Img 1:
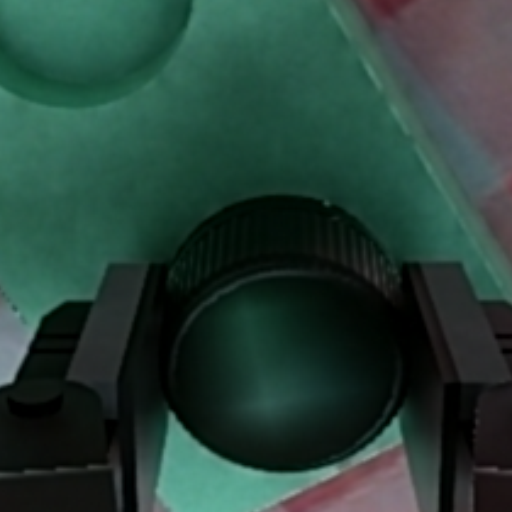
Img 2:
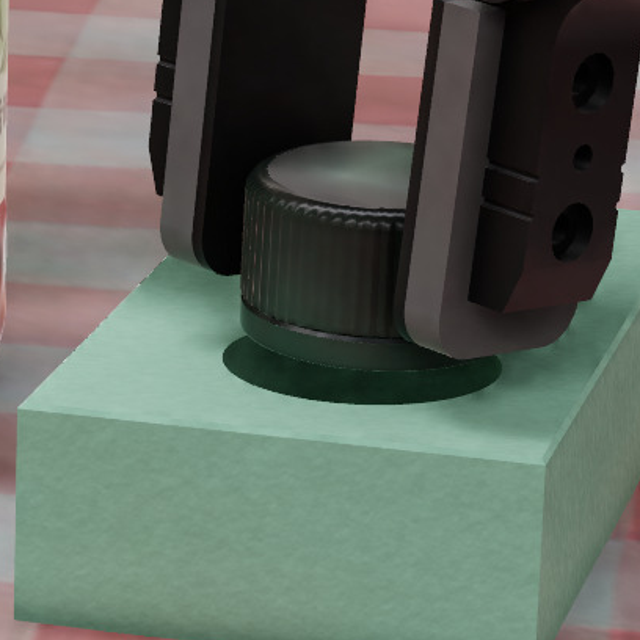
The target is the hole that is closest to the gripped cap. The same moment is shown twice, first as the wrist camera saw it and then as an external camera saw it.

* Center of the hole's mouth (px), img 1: [282, 303]
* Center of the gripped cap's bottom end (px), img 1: [283, 304]
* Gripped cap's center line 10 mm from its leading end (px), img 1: [284, 343]
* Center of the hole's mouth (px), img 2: [362, 361]
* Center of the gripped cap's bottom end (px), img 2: [376, 328]
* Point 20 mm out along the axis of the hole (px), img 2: [369, 184]
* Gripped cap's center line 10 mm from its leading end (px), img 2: [380, 240]
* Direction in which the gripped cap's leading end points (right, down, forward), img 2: [-0.05, 0.94, 0.33]
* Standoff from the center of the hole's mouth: 4 mm
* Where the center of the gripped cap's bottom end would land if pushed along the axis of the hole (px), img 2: [374, 359]
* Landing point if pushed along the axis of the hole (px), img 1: [284, 292]
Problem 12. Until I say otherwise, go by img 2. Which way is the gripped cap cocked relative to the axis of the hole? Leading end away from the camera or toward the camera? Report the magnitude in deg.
Away, 1 degree
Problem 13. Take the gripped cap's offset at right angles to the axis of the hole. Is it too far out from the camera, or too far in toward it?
Too far out from the camera, 1 mm.
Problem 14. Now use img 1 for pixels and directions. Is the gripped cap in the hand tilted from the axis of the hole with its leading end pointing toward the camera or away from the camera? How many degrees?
Toward, 1 degree
